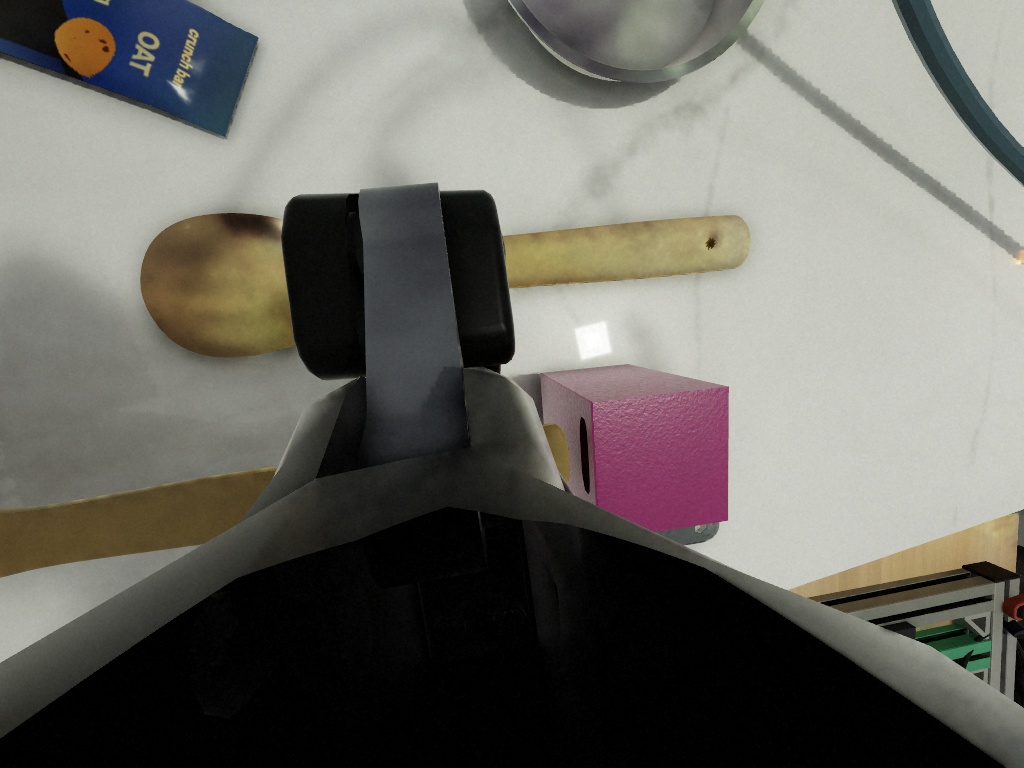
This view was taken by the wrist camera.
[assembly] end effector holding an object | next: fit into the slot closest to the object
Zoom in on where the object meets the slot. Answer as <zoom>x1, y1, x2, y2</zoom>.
<zoom>490, 390, 620, 520</zoom>
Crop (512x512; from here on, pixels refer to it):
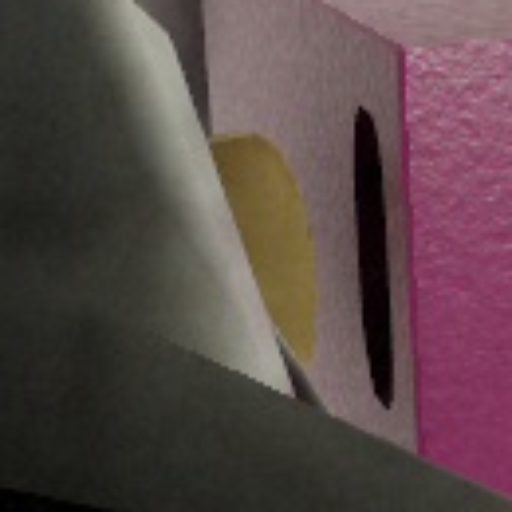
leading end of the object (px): [308, 258]
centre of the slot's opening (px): [372, 257]
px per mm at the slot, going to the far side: 3.1
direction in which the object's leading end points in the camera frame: [0.99, -0.13, 0.09]
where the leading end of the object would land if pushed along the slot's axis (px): [361, 252]
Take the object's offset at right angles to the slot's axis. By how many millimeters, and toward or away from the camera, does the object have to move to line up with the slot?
3.3 mm toward the camera.
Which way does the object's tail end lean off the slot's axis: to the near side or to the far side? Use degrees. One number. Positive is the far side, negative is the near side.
1.8
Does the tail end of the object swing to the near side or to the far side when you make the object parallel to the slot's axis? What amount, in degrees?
1.8° to the near side
